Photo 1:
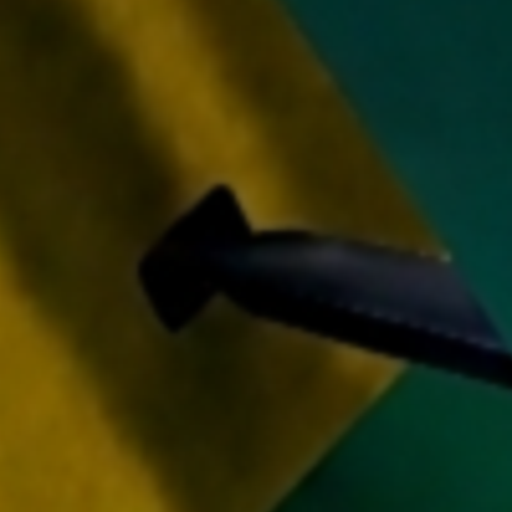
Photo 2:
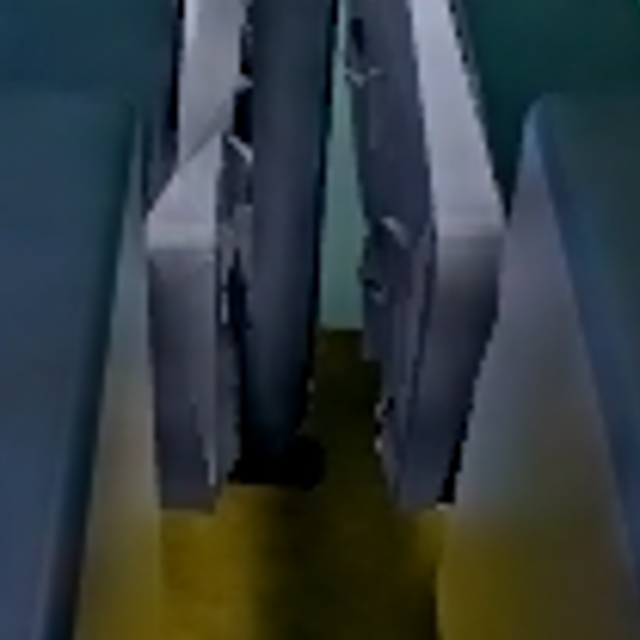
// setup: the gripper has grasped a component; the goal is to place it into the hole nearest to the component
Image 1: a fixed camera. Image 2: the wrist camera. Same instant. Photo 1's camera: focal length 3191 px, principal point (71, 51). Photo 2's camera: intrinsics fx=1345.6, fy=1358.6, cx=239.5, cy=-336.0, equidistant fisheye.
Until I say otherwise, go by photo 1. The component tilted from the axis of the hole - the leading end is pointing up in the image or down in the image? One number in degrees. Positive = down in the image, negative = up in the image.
-4
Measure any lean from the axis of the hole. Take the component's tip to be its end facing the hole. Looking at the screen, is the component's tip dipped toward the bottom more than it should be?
No
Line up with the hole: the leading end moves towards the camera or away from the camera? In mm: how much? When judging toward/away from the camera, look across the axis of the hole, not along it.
0 mm
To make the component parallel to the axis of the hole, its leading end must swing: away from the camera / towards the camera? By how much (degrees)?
Away, 11 deg
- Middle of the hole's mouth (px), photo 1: (198, 257)
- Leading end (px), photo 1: (202, 255)
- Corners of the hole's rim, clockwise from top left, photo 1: (132, 265), (225, 175), (261, 248), (170, 339)
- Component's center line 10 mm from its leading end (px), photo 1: (383, 303)
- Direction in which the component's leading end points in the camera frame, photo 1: [-0.76, -0.17, 0.63]
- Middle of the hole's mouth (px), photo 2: (269, 459)
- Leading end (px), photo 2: (269, 457)
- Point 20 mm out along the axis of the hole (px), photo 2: (311, 222)
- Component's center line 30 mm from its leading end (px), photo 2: (288, 14)
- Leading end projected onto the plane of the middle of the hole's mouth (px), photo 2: (268, 461)
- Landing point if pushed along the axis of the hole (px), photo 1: (197, 254)
